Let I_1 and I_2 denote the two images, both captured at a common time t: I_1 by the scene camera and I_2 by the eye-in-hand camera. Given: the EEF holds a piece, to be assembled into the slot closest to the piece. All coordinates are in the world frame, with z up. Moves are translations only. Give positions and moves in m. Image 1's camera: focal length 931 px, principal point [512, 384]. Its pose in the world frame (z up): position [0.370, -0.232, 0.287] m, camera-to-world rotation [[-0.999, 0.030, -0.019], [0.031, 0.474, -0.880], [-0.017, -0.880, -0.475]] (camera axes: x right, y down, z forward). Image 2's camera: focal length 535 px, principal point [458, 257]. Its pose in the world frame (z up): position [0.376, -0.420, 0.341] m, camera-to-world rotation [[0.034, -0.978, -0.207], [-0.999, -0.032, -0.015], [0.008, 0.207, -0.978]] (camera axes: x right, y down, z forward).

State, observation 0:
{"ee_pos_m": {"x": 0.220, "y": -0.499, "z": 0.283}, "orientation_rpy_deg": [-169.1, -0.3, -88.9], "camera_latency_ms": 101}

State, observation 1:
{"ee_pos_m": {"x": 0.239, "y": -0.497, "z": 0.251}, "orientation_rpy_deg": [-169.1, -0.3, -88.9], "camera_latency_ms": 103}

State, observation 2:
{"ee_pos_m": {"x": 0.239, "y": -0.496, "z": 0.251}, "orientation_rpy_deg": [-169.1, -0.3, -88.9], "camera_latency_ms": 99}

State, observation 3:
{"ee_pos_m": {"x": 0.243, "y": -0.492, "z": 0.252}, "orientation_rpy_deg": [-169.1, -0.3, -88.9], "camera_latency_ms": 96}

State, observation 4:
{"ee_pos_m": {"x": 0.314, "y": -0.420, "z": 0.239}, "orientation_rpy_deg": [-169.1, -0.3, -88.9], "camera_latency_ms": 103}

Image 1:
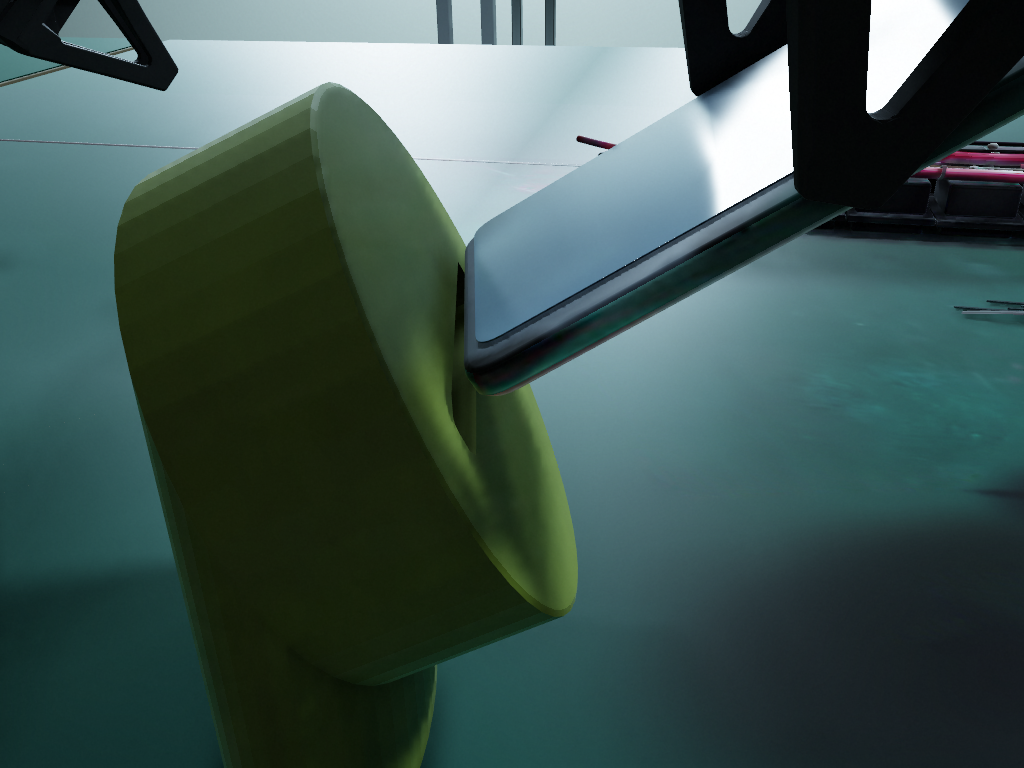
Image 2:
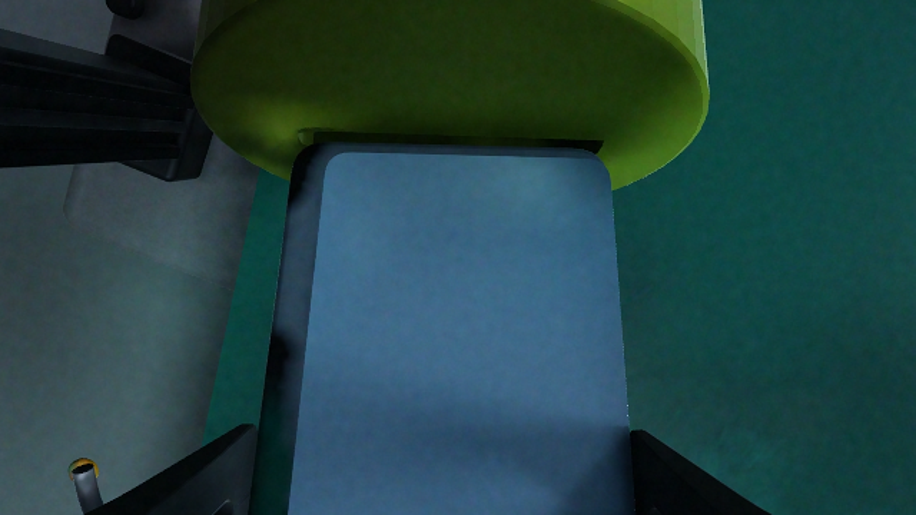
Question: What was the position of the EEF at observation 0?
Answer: {"x": 0.220, "y": -0.499, "z": 0.283}
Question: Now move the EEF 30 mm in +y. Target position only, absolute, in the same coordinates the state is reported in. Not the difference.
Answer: {"x": 0.314, "y": -0.390, "z": 0.239}
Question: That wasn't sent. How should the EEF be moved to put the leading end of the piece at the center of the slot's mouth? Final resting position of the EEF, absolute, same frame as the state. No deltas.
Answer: {"x": 0.315, "y": -0.420, "z": 0.231}
